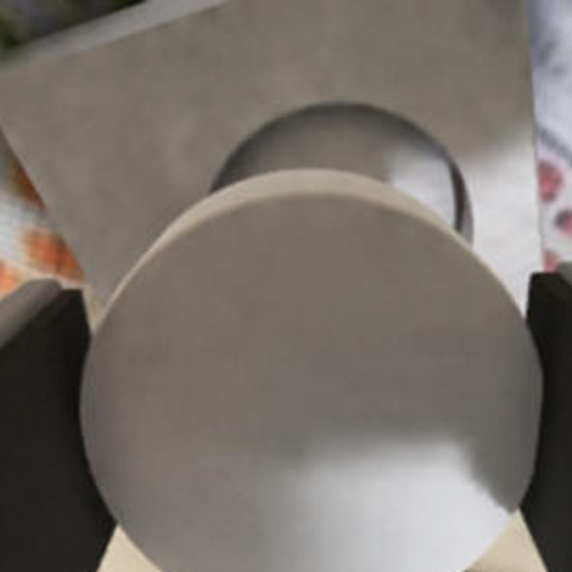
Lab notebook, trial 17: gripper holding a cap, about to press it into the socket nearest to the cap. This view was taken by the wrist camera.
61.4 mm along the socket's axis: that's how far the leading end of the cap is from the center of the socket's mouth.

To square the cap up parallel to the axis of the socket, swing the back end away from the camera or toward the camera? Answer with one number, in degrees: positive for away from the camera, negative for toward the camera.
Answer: 17.2
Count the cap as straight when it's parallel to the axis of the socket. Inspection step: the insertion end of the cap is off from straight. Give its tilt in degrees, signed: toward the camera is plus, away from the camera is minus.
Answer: -17.2°
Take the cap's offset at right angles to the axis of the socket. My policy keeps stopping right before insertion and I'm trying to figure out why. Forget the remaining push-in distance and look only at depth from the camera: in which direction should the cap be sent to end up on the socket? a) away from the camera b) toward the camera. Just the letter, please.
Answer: a
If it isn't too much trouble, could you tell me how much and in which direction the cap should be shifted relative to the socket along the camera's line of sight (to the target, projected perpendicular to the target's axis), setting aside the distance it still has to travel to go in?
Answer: 14 mm away from the camera
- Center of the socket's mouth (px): (338, 248)
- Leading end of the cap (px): (314, 383)
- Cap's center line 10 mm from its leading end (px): (315, 412)
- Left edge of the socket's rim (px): (204, 257)
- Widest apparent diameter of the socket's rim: 272 px
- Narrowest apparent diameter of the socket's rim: 257 px
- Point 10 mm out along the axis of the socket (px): (341, 274)
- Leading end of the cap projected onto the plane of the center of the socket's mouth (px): (306, 181)
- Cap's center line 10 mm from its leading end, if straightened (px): (316, 432)
